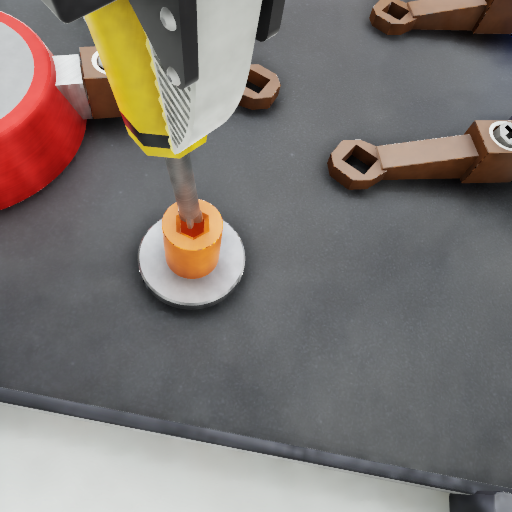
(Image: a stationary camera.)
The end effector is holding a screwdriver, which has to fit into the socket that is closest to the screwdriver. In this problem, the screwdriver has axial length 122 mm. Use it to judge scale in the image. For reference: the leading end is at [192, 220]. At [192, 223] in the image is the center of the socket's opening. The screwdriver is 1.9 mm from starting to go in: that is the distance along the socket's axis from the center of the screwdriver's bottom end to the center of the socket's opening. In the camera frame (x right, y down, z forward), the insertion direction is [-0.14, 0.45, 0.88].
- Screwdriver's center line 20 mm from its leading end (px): [186, 198]
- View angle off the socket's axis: 31°
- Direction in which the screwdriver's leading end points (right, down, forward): [-0.04, 0.38, 0.92]
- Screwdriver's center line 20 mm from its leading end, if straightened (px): [192, 195]
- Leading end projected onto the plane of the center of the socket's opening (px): [192, 223]
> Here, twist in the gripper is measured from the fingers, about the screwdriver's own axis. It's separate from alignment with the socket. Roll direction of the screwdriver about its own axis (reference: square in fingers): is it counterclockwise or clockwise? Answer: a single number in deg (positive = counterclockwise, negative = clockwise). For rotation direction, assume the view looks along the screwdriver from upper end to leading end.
-1
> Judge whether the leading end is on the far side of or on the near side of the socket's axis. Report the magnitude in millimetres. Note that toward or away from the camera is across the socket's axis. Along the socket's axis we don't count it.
0.2 mm to the far side
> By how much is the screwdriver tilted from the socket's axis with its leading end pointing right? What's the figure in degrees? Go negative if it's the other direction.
6
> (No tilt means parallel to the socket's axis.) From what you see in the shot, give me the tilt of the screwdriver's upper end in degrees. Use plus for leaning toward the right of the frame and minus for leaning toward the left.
-6°
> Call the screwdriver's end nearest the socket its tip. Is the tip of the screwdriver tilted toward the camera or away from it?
away
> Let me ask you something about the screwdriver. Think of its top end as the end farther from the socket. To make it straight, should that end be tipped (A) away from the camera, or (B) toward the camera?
A
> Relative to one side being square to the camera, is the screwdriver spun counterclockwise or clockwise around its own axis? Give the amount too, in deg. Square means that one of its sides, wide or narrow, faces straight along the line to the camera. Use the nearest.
25° counterclockwise
